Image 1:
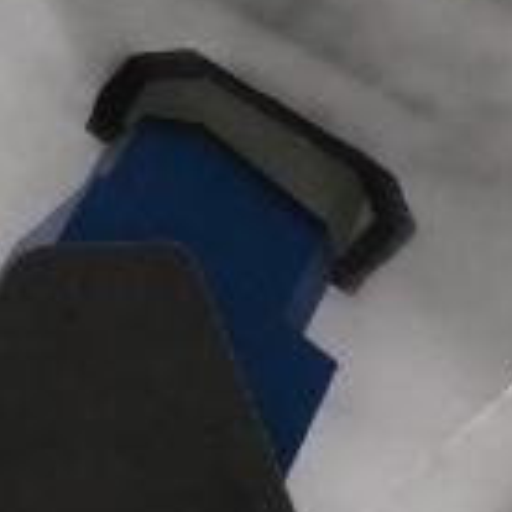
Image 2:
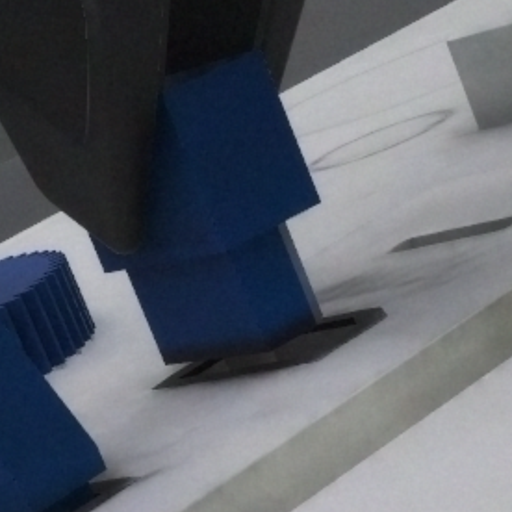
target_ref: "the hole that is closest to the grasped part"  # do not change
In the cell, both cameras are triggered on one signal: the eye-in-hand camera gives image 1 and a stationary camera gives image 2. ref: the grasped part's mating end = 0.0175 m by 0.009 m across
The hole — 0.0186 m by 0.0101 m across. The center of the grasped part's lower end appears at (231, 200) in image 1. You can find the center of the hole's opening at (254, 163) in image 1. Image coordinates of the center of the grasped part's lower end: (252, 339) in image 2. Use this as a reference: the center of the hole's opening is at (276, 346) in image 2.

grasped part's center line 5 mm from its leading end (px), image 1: (204, 250)
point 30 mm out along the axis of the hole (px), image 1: (78, 500)
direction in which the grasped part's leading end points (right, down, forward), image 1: [0.37, -0.69, 0.62]
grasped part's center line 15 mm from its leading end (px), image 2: (190, 189)
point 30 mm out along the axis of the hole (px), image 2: (153, 45)
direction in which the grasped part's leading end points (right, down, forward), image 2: [0.36, 0.90, 0.23]
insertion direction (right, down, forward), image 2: [0.36, 0.90, 0.25]
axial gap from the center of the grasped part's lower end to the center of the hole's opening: 0.18 cm
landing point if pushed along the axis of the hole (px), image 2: (259, 357)
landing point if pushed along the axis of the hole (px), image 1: (240, 182)
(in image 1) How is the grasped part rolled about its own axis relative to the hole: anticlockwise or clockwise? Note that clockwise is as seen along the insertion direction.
clockwise
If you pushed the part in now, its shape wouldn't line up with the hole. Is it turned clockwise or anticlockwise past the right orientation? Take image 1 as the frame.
It's turned clockwise past it.
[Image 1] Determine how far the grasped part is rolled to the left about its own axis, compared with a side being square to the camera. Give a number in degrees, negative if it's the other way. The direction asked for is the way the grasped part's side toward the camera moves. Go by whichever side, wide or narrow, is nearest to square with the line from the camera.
-16
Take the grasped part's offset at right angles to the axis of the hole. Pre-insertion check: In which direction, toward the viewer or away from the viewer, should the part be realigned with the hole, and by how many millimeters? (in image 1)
Toward the viewer, 2.6 mm
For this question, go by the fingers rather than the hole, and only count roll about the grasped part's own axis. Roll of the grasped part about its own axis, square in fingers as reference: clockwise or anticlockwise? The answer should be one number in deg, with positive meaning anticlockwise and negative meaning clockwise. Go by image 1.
-3
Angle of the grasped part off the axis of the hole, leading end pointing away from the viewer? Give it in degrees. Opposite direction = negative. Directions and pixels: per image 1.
+1
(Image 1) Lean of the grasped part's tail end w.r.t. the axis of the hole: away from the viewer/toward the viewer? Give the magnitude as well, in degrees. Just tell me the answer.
1 degree toward
